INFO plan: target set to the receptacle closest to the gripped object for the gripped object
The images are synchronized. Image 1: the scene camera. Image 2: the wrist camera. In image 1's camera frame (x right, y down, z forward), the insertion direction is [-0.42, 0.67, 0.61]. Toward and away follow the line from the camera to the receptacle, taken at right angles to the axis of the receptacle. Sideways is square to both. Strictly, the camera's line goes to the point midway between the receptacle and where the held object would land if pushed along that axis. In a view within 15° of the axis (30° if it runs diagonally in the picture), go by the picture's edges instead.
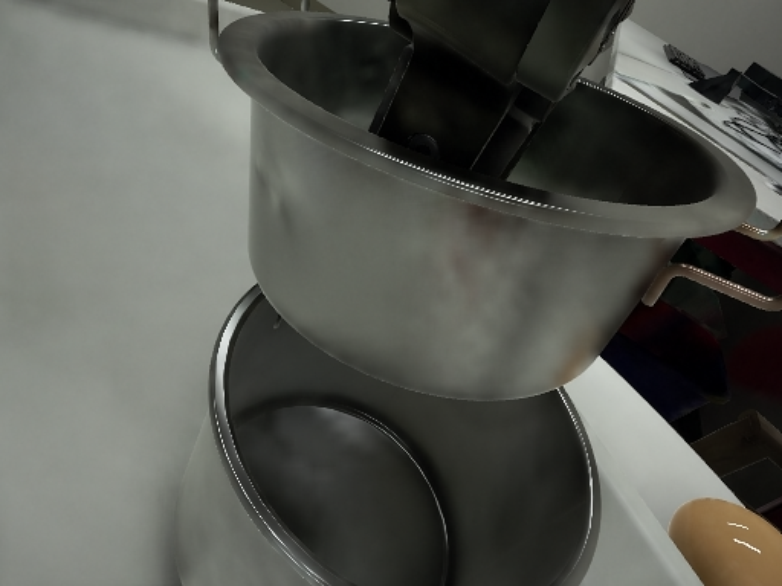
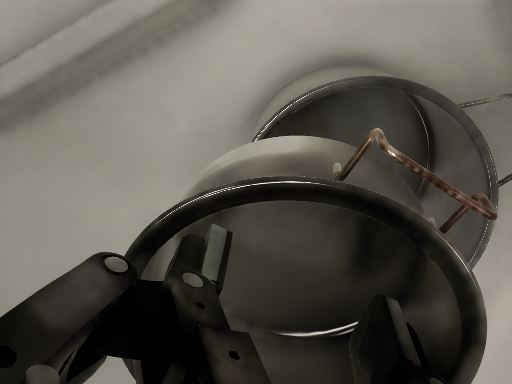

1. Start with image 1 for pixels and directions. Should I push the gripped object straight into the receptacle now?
No. Swing the gripped object's back end 12.5 deg to the right, pivoting on its leading end. Shift the gripped object 17.1 mm to the right and 18.9 mm toward the viewer. Then slide it straight in.
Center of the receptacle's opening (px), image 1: (425, 399)
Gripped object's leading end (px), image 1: (427, 274)
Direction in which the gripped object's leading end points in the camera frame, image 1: [-0.23, 0.78, 0.57]
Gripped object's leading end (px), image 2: (298, 246)
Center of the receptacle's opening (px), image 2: (364, 211)
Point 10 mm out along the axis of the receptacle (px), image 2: (369, 221)
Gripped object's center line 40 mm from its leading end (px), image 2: (292, 329)
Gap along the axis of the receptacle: 15.8 mm
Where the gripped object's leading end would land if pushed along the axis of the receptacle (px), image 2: (296, 228)
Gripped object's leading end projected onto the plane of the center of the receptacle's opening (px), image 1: (399, 316)
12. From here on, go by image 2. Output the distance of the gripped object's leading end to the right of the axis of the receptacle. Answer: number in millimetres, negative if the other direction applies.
-25.5
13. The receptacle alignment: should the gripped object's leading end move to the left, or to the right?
Right
